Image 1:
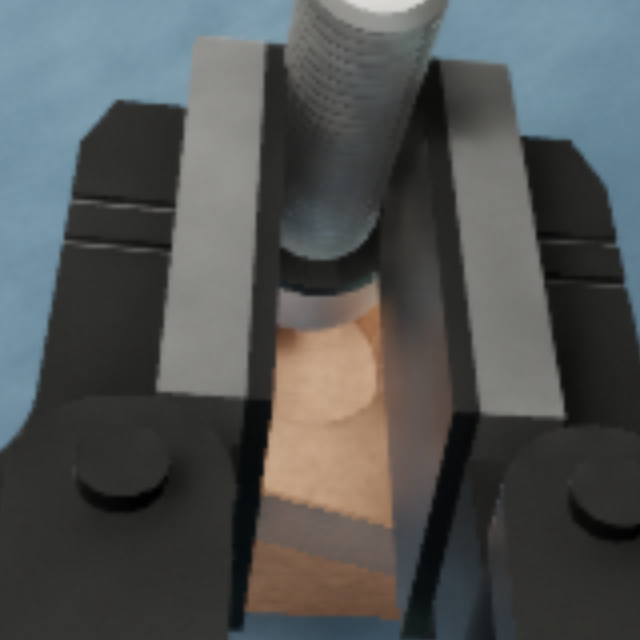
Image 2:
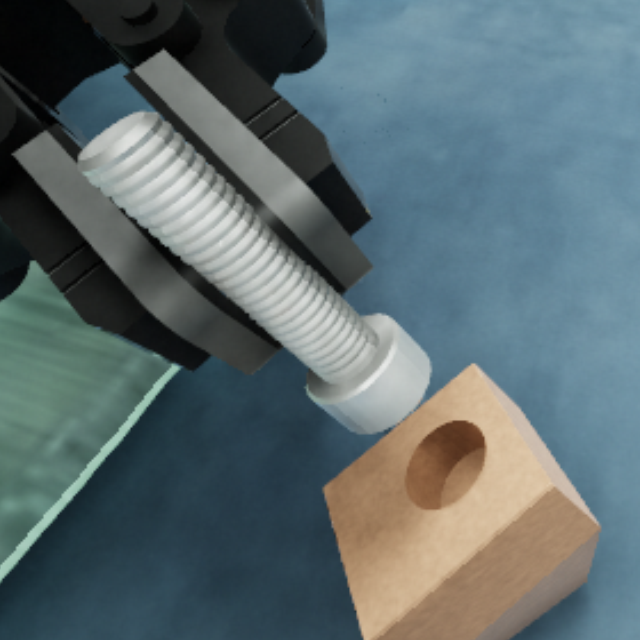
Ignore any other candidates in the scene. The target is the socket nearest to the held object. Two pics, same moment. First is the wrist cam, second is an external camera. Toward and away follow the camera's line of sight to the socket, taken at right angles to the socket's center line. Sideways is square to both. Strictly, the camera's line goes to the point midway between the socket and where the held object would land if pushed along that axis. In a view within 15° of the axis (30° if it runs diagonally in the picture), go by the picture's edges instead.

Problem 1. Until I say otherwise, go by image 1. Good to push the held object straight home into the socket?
Not yet. Tilt the held object's back end 3° to the right, pivoting on its leading end. Shift the held object 4 mm to the right. Then push it straight in.
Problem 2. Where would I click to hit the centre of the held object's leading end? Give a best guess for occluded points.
(307, 249)
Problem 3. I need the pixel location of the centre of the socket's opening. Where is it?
(312, 339)
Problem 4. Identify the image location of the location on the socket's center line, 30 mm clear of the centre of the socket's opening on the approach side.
(367, 226)
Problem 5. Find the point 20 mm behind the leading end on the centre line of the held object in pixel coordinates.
(331, 154)
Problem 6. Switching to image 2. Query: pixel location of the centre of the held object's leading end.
(389, 392)
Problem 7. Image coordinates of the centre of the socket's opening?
(445, 463)
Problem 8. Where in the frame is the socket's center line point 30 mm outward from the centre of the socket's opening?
(328, 376)
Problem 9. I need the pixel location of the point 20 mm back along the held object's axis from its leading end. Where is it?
(303, 312)
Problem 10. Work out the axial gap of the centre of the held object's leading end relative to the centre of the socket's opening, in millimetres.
21
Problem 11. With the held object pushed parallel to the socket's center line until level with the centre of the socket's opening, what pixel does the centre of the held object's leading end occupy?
(462, 450)
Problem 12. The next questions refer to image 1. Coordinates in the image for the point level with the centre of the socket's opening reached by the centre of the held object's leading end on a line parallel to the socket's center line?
(275, 325)
